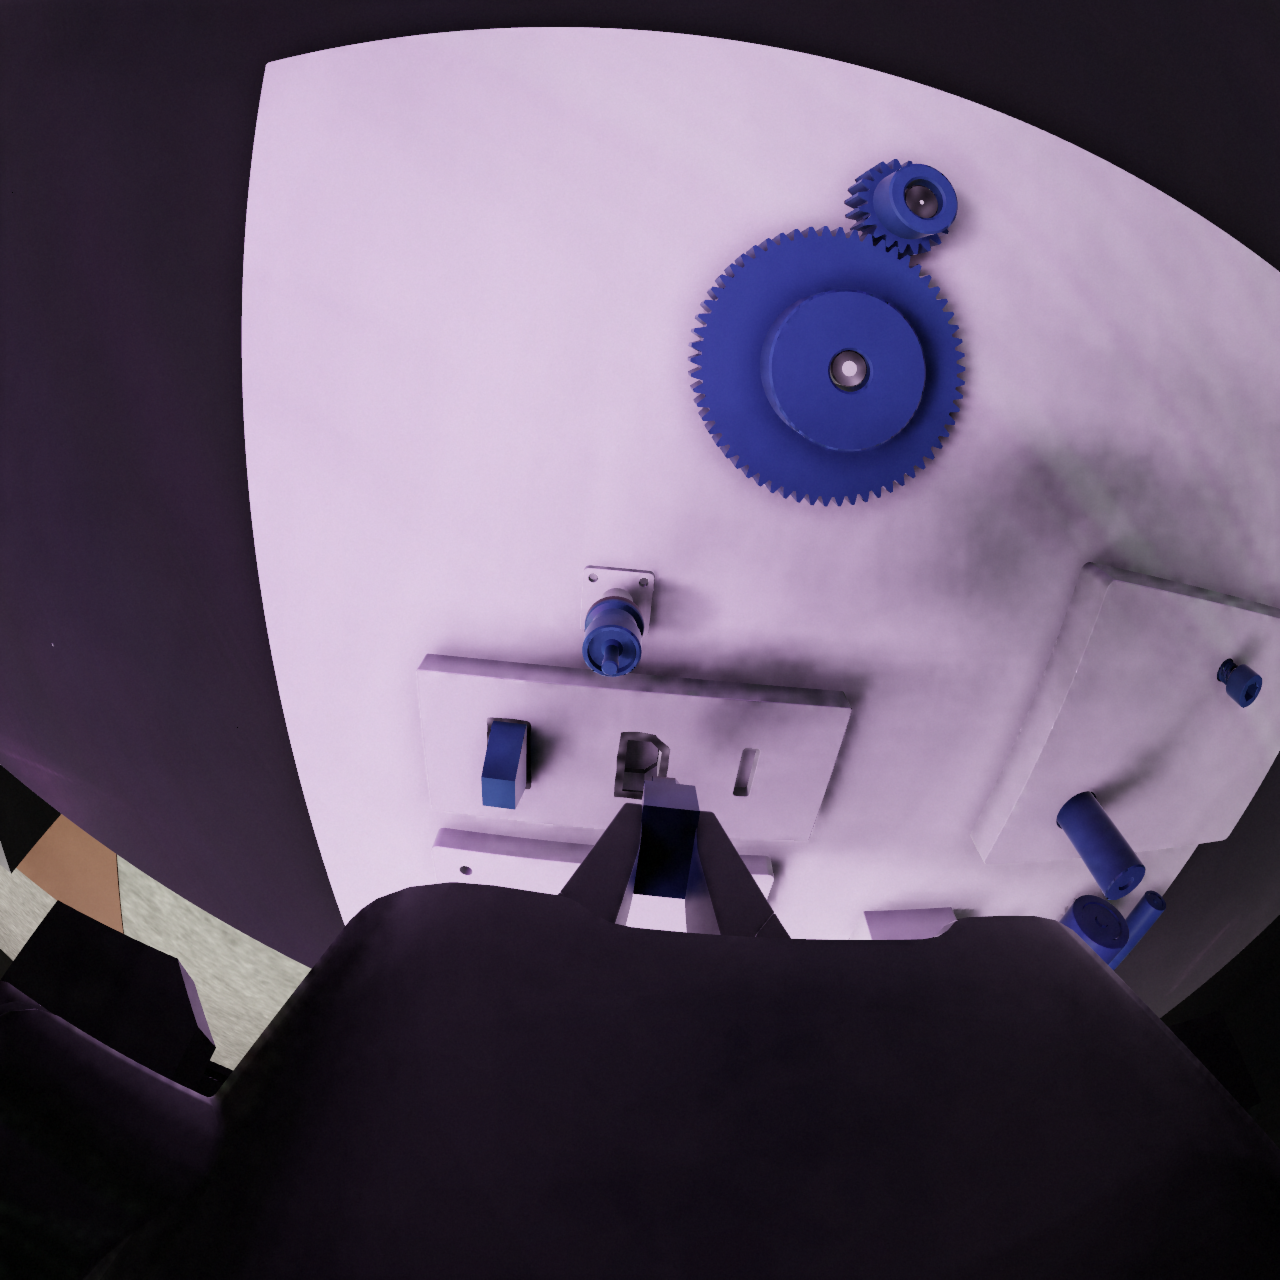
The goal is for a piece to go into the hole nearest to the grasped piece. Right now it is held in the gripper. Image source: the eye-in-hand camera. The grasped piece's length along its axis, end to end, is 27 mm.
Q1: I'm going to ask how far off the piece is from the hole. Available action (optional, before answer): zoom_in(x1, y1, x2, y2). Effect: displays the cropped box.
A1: zoom_in(430, 680, 750, 1000)
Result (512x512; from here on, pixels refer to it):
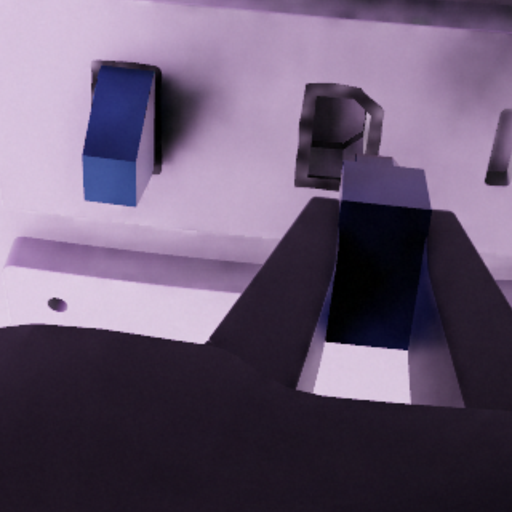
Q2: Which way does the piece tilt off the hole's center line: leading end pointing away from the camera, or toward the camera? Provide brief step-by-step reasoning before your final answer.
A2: If it were straight, the piece would be seen about 42° from end-on
It's seen about 21° from end-on
Its back end leans 42 - 21 = 21° toward the camera, so its leading end points away from the camera
Answer: away
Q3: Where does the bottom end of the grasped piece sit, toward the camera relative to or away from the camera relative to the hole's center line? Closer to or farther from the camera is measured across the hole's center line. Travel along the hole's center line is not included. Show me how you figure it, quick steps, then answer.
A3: Leading end at [373, 205], hole at [339, 140]
Gap along the axis ≈ 18.7 mm
Pushed straight in, it lands at [371, 132]
Its miss has a component of 7.8 px toward the camera
Scale that way ≈ 4.57 px/mm
Offset = 7.8 / 4.57 = 1.7 mm
Answer: toward
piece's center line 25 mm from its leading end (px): [376, 272]
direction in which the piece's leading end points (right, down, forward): [0.02, -0.11, 0.99]
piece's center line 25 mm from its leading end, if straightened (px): [377, 325]
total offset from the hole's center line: 5.8 mm
